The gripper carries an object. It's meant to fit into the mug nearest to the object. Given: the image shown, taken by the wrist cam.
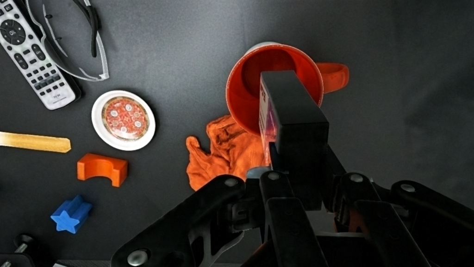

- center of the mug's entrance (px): (274, 94)
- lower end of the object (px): (275, 98)
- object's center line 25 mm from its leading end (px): (278, 107)
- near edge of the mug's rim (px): (262, 50)
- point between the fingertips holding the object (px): (296, 158)
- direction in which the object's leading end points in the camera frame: [0.01, -0.40, 0.92]
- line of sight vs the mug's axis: 16°

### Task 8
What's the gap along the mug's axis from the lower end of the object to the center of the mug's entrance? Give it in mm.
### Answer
Can't tell exactly from this far: probably 0 to 11 mm. A closer look would settle it.
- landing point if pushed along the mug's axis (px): (275, 98)
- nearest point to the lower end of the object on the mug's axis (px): (274, 95)

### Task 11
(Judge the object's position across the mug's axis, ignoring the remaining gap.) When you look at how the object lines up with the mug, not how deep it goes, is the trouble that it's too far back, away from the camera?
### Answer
Yes

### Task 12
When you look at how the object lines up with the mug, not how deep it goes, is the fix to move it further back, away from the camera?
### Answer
No

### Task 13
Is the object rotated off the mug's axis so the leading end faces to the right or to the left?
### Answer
left

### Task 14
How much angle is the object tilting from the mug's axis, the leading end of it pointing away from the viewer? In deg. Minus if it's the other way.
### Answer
-1

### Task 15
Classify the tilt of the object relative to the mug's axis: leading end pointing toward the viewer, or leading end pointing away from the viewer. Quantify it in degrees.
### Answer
1° toward
